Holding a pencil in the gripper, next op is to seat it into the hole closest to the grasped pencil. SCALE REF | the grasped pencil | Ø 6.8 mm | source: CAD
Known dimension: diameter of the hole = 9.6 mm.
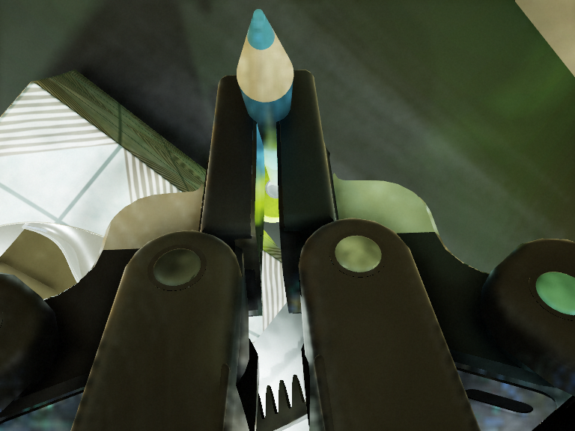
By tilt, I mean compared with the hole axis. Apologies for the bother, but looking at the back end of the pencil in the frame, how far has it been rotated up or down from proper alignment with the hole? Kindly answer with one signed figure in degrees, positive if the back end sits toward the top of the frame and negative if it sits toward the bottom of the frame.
-9°
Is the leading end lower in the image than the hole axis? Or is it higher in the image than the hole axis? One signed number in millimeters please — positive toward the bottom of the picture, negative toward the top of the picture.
2
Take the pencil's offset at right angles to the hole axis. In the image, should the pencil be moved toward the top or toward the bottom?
Top
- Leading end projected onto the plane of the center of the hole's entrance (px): (271, 191)
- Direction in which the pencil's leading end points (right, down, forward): [-0.02, -0.01, 1.00]
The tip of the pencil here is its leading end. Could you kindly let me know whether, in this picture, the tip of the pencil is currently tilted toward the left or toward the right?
The tip is tilted toward the right.
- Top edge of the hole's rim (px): (275, 179)
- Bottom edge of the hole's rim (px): (275, 196)
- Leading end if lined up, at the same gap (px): (281, 175)
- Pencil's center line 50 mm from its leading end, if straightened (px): (291, 147)
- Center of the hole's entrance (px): (275, 188)
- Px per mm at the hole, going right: 1.8
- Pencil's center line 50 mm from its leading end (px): (275, 168)
